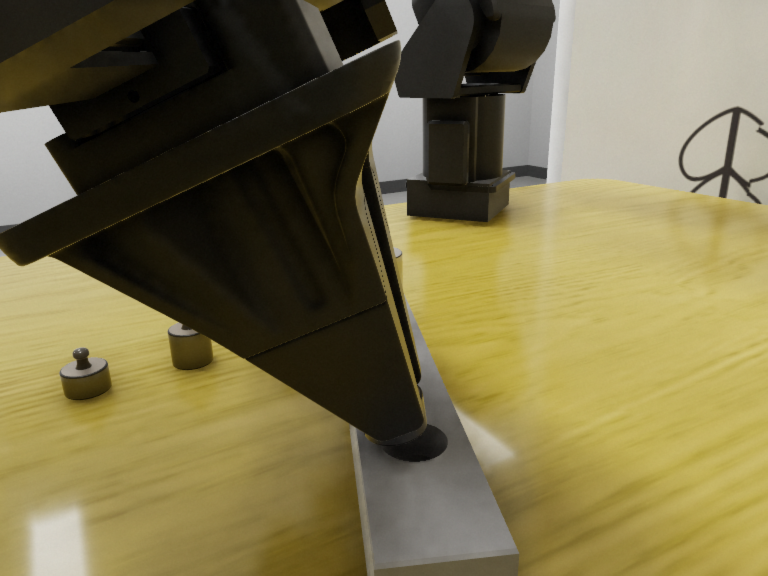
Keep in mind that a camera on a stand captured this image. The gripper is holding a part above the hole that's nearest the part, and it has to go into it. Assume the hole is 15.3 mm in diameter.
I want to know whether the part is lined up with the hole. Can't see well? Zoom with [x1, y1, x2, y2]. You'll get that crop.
[280, 340, 450, 510]
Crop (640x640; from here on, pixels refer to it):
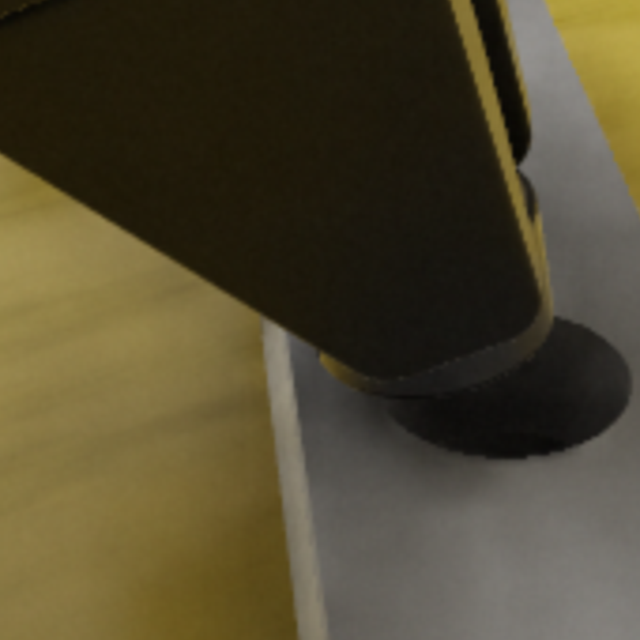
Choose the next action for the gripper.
Swing the part's top 7.7 degrees right, pivoting on its bottom. Move the part 4.1 mm right and 1.4 mm to the near side. Then slide it straight in.
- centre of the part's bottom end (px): [435, 330]
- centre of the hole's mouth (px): [504, 379]
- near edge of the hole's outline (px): [506, 458]
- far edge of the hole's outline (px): [501, 309]
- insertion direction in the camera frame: [0.02, 0.94, 0.34]
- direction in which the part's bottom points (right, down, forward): [0.15, 0.92, 0.36]
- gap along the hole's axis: 2.5 mm
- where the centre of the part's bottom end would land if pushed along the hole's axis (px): [435, 366]
